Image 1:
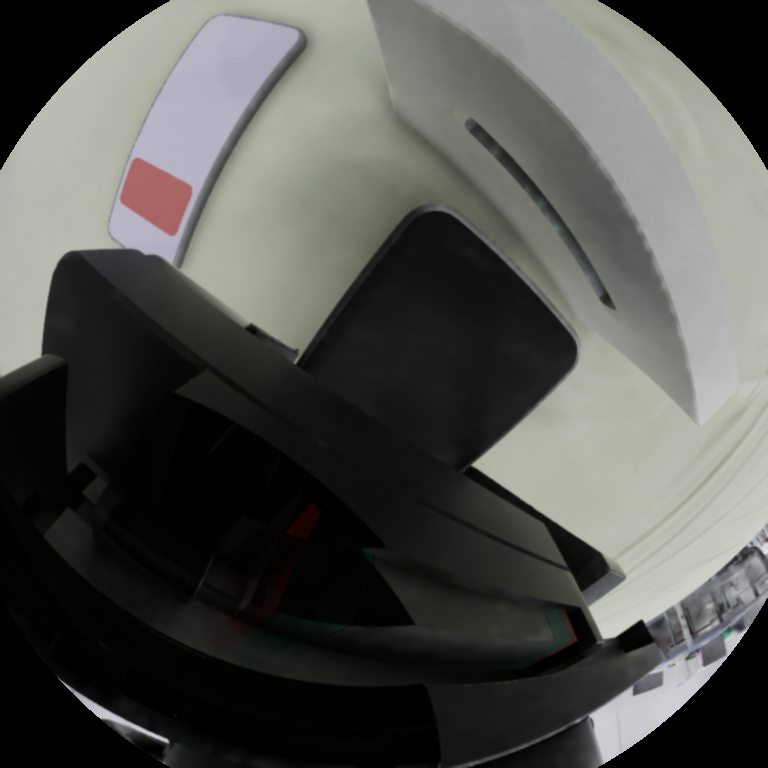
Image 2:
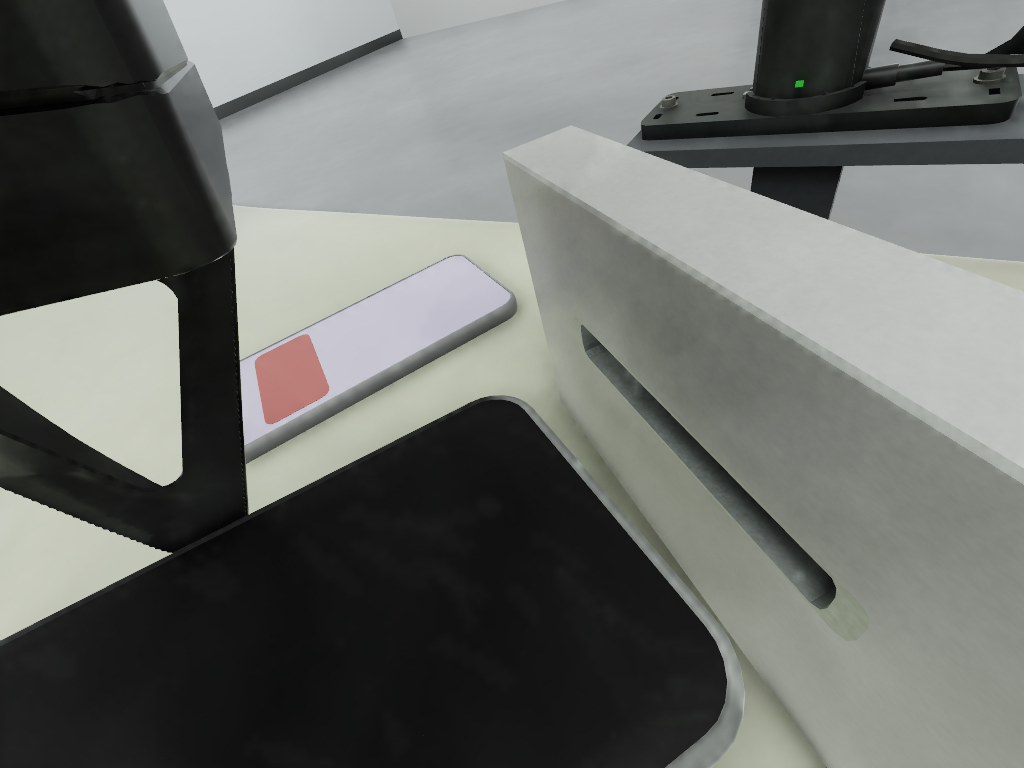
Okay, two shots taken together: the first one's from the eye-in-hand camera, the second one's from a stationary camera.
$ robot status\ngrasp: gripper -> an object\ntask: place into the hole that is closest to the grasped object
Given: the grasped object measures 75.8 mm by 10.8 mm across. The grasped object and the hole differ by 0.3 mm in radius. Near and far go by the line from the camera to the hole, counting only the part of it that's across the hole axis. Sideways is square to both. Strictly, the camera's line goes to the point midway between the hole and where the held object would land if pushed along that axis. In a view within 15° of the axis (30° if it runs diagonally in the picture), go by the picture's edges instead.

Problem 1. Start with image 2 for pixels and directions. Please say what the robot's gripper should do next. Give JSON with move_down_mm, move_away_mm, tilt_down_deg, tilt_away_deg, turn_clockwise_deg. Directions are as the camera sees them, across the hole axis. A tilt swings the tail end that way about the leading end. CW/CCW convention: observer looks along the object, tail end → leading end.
{"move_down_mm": -6.4, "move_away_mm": 3.9, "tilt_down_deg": -4, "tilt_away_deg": 6, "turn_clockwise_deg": 0}
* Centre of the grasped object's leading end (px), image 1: (523, 272)
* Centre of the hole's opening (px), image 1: (552, 216)
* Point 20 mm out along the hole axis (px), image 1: (507, 254)
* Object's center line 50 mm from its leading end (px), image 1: (420, 384)
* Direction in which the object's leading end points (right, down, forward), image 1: [0.61, -0.69, -0.40]
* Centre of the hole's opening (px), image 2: (670, 431)
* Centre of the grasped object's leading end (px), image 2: (606, 500)
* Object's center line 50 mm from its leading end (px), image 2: (361, 652)
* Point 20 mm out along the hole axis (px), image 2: (586, 473)
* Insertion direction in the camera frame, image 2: [0.90, -0.42, 0.12]
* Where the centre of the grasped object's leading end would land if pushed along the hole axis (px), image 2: (693, 455)
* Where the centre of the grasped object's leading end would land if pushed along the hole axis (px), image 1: (566, 235)
